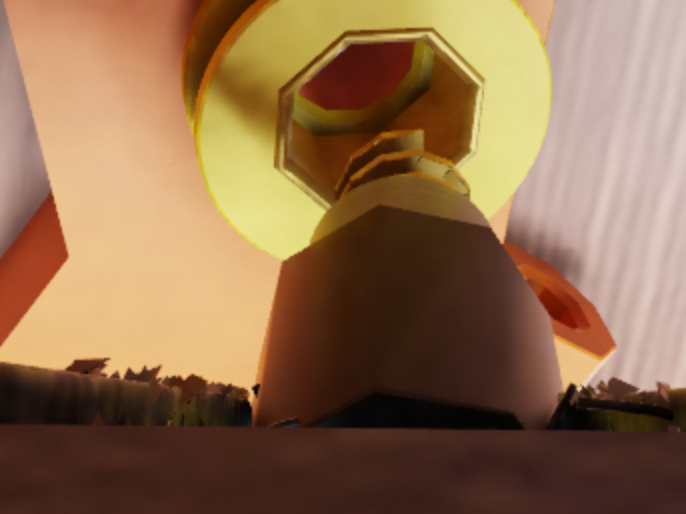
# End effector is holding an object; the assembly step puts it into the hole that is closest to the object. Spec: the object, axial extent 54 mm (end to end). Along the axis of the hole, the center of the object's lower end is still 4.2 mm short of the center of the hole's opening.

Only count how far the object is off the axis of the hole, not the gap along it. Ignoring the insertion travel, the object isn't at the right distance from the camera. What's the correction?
Bring it closer to the camera.
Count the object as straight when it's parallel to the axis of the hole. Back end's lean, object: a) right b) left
b
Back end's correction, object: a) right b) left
a
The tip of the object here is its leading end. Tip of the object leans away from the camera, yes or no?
Yes
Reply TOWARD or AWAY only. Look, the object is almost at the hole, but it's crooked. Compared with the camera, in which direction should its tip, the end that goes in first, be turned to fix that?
TOWARD
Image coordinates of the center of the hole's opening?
x=380, y=124
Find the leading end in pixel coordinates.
x=402, y=187
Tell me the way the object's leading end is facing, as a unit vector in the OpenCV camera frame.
[-0.03, -0.23, 0.97]
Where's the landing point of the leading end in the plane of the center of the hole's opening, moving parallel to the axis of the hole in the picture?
x=391, y=162
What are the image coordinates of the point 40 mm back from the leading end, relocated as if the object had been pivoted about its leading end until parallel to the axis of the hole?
x=544, y=502
